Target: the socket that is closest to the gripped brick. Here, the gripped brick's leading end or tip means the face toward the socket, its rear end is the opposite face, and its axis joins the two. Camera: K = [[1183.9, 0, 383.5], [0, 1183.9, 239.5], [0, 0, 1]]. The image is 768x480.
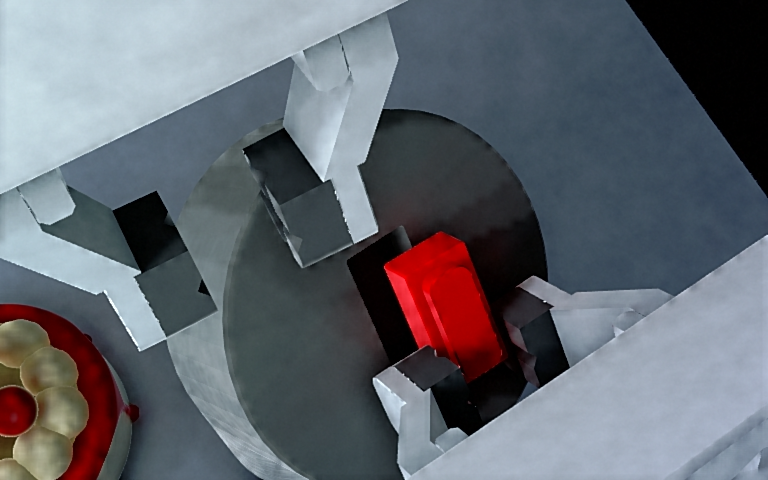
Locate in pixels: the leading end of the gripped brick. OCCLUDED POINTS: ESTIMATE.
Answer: (437, 305)

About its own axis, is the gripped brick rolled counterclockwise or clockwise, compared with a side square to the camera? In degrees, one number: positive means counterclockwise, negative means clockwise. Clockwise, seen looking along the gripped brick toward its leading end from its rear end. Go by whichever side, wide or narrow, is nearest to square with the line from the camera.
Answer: -33

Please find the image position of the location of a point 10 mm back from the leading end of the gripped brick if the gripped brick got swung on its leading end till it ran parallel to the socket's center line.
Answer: (463, 311)

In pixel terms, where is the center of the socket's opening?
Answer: (401, 304)

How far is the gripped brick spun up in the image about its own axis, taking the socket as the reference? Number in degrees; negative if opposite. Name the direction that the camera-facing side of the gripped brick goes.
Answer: -1

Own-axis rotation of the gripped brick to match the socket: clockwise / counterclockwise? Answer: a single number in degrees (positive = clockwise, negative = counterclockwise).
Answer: 1

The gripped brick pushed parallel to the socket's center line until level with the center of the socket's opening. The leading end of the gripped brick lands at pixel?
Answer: (430, 304)

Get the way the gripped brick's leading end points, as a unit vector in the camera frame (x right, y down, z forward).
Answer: [-0.43, -0.22, 0.88]

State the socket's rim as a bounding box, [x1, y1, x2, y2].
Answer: [345, 224, 453, 383]

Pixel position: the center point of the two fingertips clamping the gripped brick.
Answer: (458, 348)

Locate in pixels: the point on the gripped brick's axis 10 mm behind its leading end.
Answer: (458, 317)

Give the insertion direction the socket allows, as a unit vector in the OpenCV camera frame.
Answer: [-0.54, -0.08, 0.84]

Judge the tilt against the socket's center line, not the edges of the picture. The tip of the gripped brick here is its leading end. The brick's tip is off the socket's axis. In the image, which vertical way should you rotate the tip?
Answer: Down

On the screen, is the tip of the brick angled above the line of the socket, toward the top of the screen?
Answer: Yes

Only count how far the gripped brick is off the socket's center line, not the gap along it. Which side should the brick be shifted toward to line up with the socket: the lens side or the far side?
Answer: the lens side

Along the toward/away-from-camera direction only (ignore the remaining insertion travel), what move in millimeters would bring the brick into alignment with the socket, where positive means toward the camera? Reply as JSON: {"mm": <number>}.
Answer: {"mm": 7.9}

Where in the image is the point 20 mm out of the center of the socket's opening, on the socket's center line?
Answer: (453, 316)

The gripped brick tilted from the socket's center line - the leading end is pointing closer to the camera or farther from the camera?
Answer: farther
